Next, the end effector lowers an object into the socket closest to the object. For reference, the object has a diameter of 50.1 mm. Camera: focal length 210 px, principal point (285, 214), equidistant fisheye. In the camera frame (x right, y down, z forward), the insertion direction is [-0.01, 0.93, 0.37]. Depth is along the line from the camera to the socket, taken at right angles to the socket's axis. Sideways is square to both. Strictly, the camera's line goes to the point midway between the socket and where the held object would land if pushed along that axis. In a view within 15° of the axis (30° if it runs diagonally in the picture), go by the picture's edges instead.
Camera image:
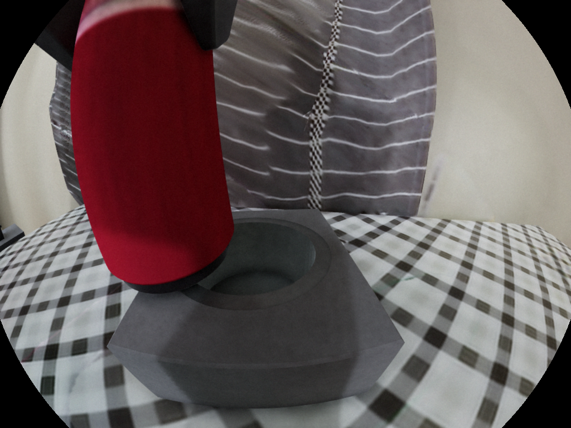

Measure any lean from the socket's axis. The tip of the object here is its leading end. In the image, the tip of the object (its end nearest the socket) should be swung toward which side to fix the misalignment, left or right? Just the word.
left

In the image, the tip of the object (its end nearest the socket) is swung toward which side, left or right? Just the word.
right
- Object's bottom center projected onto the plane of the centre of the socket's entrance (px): (174, 258)
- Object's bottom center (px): (172, 251)
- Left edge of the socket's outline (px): (182, 260)
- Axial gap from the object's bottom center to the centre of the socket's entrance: 3.1 mm
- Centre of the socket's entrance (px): (248, 249)

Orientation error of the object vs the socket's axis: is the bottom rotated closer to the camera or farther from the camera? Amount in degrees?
Farther, 5.1°

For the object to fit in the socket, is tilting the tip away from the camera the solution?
No
